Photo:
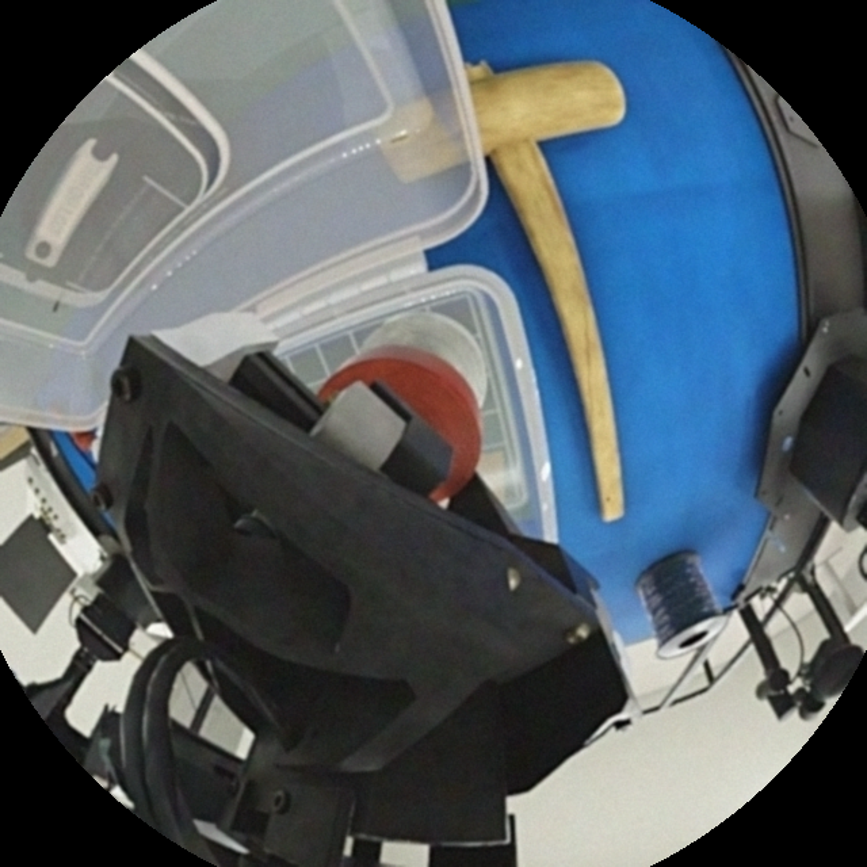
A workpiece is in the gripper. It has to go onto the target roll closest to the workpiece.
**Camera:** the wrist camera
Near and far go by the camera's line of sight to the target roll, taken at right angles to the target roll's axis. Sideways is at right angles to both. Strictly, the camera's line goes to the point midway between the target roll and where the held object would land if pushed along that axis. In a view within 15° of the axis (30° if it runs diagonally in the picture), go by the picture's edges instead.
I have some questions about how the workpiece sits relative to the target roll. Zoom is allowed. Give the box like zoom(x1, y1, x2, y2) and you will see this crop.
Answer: zoom(260, 210, 570, 520)
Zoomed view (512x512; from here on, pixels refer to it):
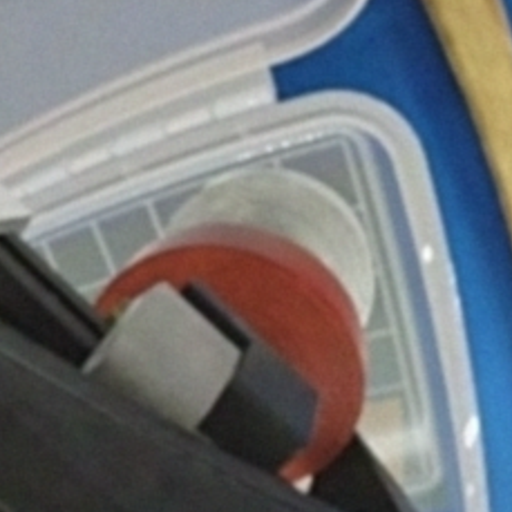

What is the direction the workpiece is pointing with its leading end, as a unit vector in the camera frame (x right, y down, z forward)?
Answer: [0.13, -0.52, 0.84]

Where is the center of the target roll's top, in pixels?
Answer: [260, 286]

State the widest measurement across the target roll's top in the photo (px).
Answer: 223 px

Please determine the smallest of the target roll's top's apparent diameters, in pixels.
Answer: 205 px

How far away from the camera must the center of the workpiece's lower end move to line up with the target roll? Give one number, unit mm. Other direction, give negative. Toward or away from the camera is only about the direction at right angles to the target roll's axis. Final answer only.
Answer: -6.0

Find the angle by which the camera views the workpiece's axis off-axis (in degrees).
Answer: 33°

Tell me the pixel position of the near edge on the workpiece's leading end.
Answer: [279, 232]

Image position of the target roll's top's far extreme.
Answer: [223, 375]

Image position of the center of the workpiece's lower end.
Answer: [231, 350]

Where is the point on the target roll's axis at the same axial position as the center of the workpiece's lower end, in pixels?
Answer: [241, 333]

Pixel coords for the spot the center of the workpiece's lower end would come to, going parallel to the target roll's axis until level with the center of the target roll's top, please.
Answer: [251, 301]

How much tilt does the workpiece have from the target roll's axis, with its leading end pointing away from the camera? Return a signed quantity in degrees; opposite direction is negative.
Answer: -3

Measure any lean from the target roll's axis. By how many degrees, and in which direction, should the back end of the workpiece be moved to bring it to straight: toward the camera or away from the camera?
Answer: 3°, toward the camera
